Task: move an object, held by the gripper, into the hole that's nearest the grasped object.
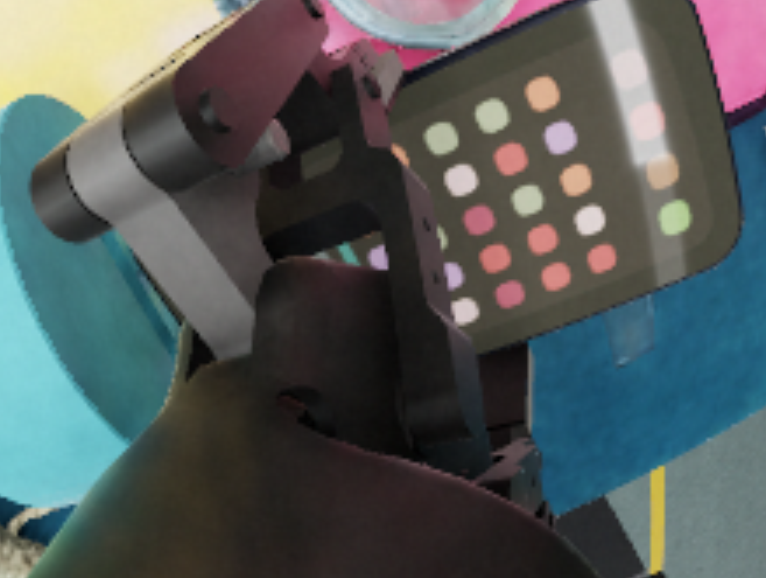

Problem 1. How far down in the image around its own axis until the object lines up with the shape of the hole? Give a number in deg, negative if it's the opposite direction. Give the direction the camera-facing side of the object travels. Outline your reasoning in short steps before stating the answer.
Across its leading end, its midline runs from [131, 246] to [241, 405]
Matched to the hole, that would run from [131, 245] to [241, 406]
So it's rolled about 1° down in the image
Final answer: -1
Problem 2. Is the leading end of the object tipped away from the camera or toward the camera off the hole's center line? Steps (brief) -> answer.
If it were straight, the object would be seen about 72° from end-on
It's seen about 57° from end-on
Its tail end leans 72 - 57 = 15° toward the camera, so its leading end points away from the camera
Final answer: Away
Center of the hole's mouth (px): [127, 271]
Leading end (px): [189, 330]
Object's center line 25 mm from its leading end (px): [253, 304]
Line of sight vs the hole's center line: 69°
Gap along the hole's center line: 12.0 mm
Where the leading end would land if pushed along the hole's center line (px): [157, 343]
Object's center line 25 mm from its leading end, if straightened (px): [259, 300]
